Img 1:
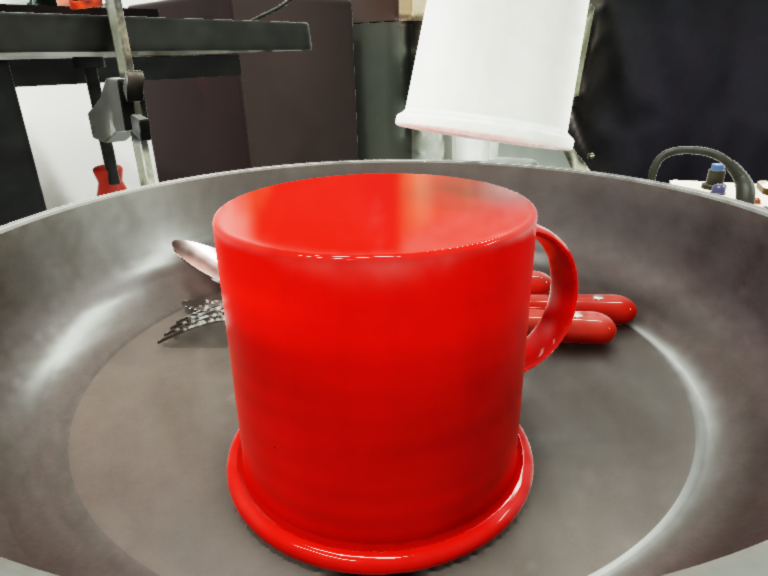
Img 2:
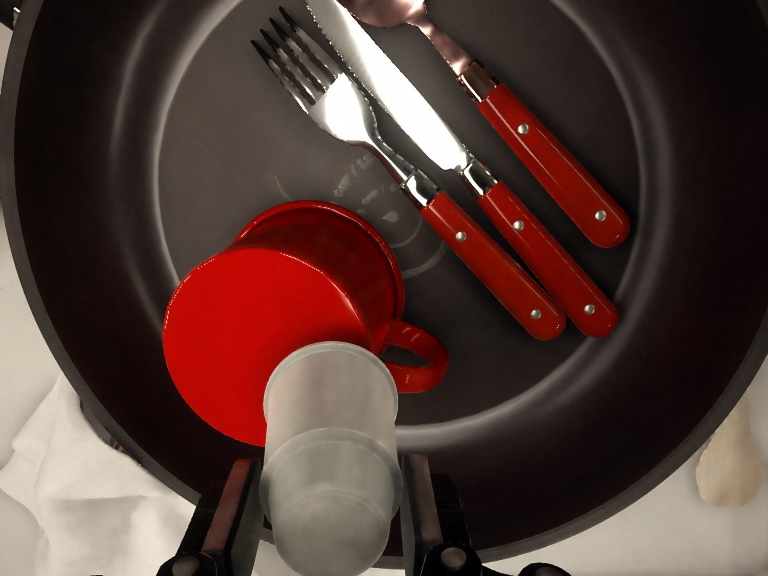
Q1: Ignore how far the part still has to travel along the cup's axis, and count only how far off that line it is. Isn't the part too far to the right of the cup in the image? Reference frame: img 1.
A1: Yes
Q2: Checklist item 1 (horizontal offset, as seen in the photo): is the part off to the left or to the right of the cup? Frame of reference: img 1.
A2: Right
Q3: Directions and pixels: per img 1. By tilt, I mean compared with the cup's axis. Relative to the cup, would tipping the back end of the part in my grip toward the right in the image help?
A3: No
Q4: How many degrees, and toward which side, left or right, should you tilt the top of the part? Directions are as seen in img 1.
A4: 8.7 degrees, left
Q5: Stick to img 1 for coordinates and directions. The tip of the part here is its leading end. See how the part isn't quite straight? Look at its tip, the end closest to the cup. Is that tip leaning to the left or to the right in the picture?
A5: Left
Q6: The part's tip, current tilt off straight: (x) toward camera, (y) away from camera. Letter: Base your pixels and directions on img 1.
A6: x
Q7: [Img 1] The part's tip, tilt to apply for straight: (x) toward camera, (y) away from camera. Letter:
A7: y
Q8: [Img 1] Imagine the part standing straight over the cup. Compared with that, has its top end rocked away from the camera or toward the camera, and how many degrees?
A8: Away from the camera, 8.9 degrees.
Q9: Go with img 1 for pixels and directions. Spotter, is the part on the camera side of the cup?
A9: No
